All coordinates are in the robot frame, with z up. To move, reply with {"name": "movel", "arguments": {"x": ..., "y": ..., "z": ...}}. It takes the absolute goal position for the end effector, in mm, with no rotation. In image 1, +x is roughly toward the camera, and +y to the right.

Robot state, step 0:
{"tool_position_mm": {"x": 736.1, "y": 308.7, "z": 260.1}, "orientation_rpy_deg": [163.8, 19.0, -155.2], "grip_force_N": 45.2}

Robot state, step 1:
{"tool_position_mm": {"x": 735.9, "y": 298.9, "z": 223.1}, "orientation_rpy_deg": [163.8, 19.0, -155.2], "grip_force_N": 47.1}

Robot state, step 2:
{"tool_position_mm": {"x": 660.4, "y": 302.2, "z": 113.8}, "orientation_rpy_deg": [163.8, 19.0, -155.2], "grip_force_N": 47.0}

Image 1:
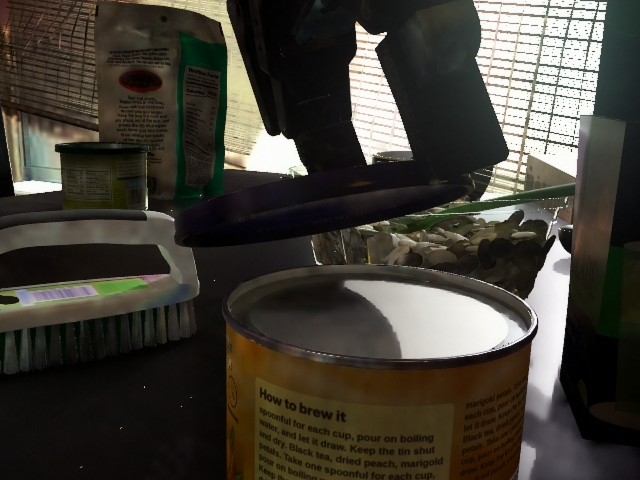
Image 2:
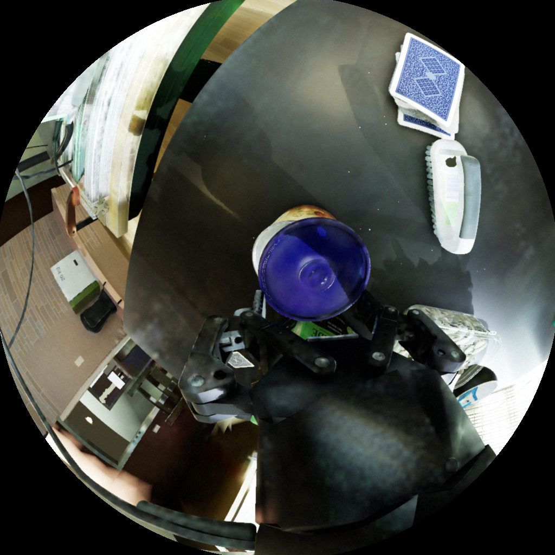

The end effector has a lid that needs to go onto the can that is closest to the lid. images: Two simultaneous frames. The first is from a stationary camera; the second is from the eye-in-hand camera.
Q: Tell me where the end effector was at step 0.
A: {"x": 736.1, "y": 308.7, "z": 260.1}

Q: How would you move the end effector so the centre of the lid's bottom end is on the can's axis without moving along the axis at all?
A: {"name": "movel", "arguments": {"x": 675.5, "y": 319.8, "z": 113.8}}
